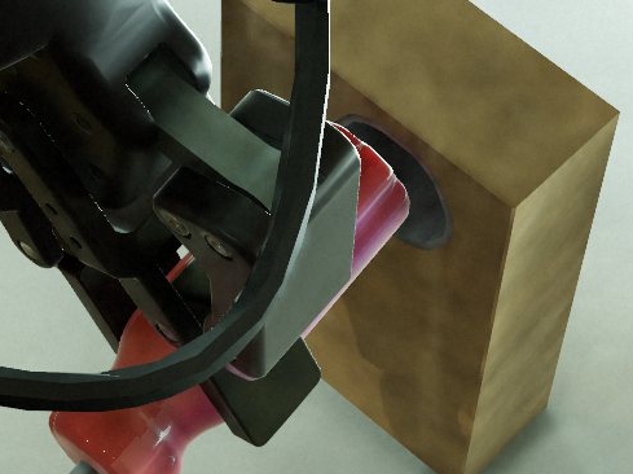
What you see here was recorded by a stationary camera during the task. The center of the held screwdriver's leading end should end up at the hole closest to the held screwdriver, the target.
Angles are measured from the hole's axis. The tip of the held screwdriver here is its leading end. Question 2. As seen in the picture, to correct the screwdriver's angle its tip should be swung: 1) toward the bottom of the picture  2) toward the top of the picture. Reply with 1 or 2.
1
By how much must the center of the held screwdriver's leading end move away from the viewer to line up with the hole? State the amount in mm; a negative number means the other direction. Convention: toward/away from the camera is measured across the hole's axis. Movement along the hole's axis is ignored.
12.2
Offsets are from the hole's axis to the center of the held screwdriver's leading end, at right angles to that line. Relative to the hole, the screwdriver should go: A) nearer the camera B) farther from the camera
B
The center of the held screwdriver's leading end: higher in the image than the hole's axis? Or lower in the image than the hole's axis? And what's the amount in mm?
Higher, 7.4 mm
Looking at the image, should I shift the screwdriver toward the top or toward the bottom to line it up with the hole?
Shift it toward the bottom of the image.
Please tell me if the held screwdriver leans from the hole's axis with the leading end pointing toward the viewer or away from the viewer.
Toward
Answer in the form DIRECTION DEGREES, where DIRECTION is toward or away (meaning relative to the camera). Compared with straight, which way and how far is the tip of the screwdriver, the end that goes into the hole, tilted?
toward 8.4
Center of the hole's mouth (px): (389, 183)
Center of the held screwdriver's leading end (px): (363, 160)
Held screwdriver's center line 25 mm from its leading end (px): (288, 246)
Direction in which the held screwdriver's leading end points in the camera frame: [0.63, -0.73, 0.28]
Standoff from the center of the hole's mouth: 7.6 mm
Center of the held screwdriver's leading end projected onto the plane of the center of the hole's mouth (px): (387, 139)
